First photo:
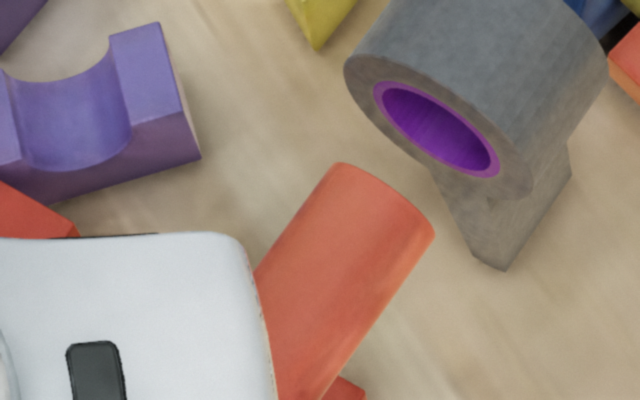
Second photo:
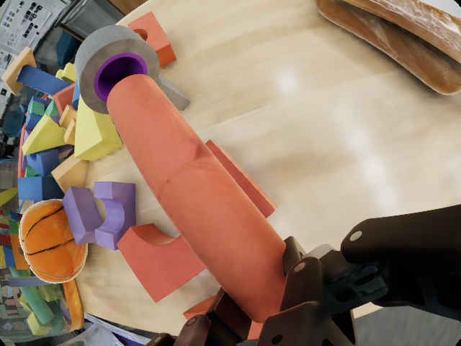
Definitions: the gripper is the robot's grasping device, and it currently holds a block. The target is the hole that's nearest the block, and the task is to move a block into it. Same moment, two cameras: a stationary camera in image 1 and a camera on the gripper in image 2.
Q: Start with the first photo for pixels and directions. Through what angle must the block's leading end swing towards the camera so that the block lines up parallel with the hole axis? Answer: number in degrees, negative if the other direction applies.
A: -3
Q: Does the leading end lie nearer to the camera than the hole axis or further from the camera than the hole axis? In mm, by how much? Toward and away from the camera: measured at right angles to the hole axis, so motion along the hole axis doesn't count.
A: 0.3 mm nearer
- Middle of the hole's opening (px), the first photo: (435, 130)
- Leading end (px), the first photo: (384, 200)
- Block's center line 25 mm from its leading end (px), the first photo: (335, 267)
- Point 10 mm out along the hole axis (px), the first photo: (417, 155)
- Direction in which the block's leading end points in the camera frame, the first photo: [0.58, -0.78, 0.22]
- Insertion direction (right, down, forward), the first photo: [0.56, -0.78, 0.28]
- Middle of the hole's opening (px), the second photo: (121, 79)
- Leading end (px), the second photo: (131, 97)
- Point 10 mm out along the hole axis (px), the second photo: (124, 85)
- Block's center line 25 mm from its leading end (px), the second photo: (146, 120)
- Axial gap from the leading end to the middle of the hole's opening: 27.6 mm
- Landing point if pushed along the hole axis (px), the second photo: (120, 79)
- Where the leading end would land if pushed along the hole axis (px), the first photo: (435, 129)
